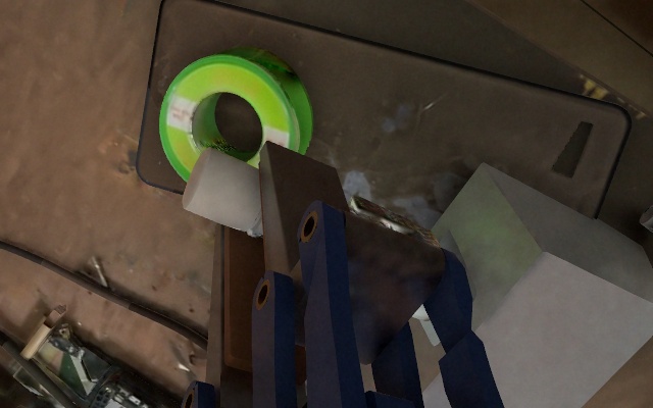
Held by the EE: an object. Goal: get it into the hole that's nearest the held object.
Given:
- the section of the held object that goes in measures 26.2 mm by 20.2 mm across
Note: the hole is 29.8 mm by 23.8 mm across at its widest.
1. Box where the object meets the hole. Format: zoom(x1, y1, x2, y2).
zoom(150, 8, 550, 408)
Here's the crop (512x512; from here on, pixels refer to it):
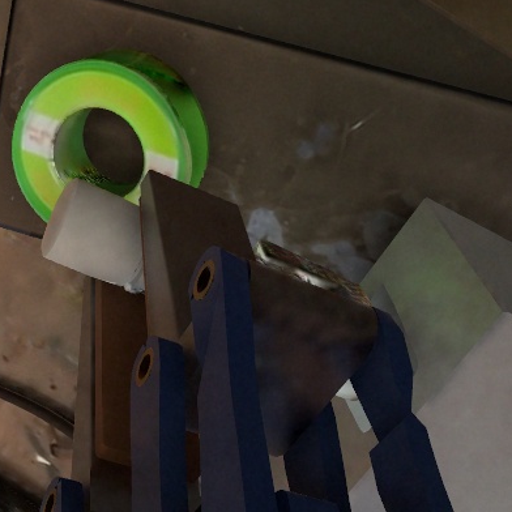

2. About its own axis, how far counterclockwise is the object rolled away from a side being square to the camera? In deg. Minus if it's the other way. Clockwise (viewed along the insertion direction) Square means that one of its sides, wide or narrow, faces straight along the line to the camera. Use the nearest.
-20

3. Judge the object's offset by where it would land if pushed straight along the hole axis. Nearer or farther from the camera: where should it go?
nearer

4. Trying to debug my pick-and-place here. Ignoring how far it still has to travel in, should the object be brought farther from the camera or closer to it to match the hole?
Closer

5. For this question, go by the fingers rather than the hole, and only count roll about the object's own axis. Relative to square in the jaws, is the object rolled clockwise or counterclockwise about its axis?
Counterclockwise

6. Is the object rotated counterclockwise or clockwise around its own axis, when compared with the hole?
Counterclockwise

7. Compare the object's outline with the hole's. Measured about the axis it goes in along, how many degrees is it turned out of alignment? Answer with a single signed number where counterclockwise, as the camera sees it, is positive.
+7 degrees

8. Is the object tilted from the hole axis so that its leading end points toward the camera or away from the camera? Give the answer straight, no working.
Toward

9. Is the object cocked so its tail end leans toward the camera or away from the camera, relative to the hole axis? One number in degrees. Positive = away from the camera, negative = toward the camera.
4
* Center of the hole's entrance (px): [371, 359]
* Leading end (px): [362, 345]
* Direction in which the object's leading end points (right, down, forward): [0.87, 0.38, 0.32]
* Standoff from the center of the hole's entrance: 1 mm
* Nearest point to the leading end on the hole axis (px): [368, 358]
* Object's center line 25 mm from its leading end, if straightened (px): [272, 306]
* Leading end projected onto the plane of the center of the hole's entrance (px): [365, 346]
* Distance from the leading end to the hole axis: 5 mm
